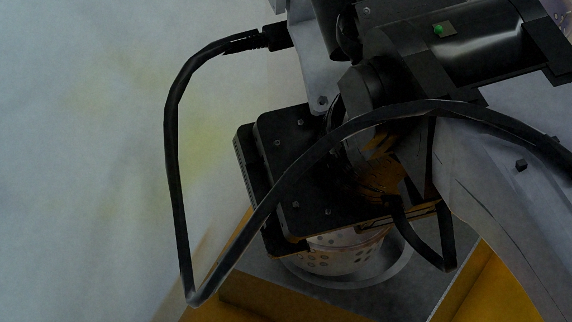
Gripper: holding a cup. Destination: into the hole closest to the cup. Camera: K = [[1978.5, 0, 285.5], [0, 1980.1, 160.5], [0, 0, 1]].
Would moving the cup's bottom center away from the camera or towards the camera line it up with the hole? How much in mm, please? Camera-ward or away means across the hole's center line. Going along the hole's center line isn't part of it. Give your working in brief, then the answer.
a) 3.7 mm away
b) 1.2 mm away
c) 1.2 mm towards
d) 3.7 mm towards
Bottom at (329,232), hole at (344,237)
Gap along the axis ≈ 5.2 mm
Pushed straight in, it lands at (329,239)
Its miss has a component of 1.6 px towards the camera
Scale that way ≈ 1.29 px/mm
Offset = 1.6 / 1.29 = 1.2 mm
Answer: b
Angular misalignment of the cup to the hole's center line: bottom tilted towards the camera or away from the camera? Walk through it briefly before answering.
If it were straight, the cup would be seen about 45° from end-on
It's seen about 35° from end-on
Its upper end leans 45 - 35 = 10° towards the camera, so its bottom points away from the camera
Answer: away
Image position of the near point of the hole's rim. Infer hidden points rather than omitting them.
(344,282)
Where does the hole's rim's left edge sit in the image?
(283,237)
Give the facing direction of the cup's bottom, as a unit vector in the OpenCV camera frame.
[-0.05, 0.60, 0.80]
